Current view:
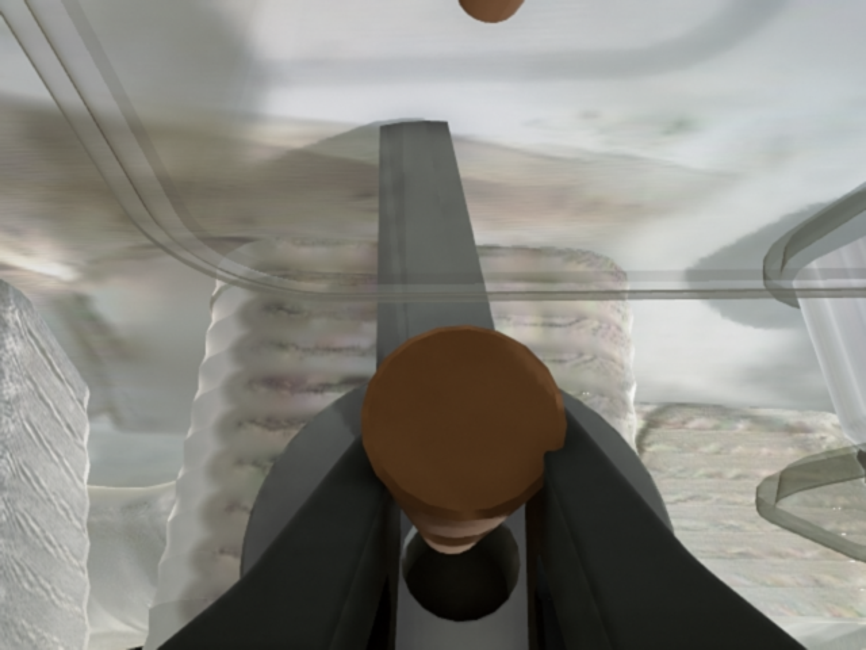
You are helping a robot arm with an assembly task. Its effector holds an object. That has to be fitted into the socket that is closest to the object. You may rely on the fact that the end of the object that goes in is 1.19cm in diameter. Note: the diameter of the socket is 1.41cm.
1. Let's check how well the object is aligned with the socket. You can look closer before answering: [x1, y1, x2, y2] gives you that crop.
[230, 230, 650, 650]
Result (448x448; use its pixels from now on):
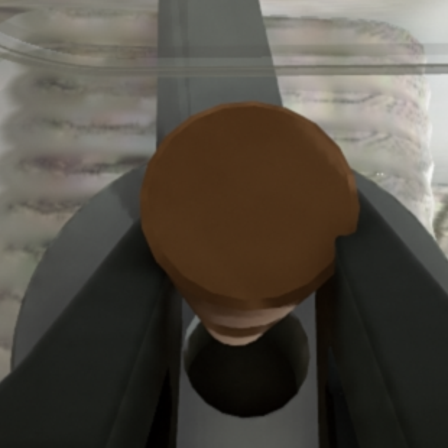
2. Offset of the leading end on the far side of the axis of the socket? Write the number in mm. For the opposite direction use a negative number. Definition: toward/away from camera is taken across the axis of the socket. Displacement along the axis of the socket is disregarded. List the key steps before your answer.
Leading end at (235, 313), socket at (246, 352)
Gap along the axis ≈ 0.7 mm
Pushed straight in, it lands at (235, 314)
Its miss has a component of 36.0 px further from the camera
Scale that way ≈ 8.75 px/mm
Offset = 36.0 / 8.75 = 4.1 mm
Answer: 4.1
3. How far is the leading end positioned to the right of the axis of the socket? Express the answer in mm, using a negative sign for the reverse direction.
-1.7
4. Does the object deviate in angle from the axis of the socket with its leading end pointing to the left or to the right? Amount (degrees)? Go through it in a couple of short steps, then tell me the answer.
Leading end at (235, 313)
30 mm back along its center line: (245, 236)
If it were straight, that would be at (244, 216)
The difference has a component of 2.6 px to the right
At about 11.45 px/mm, that's 2.6 / 11.45 = 0.2 mm
Its back end leans asin(0.2 / 30) = 0° that way
Answer: 0°
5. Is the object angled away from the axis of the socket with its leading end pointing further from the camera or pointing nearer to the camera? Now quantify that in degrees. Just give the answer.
3° further
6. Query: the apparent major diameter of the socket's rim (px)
128
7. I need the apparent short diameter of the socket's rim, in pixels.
124
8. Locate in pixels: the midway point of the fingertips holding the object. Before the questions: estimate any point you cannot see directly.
(249, 244)
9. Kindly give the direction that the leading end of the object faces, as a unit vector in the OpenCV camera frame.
[-0.01, 0.41, 0.91]
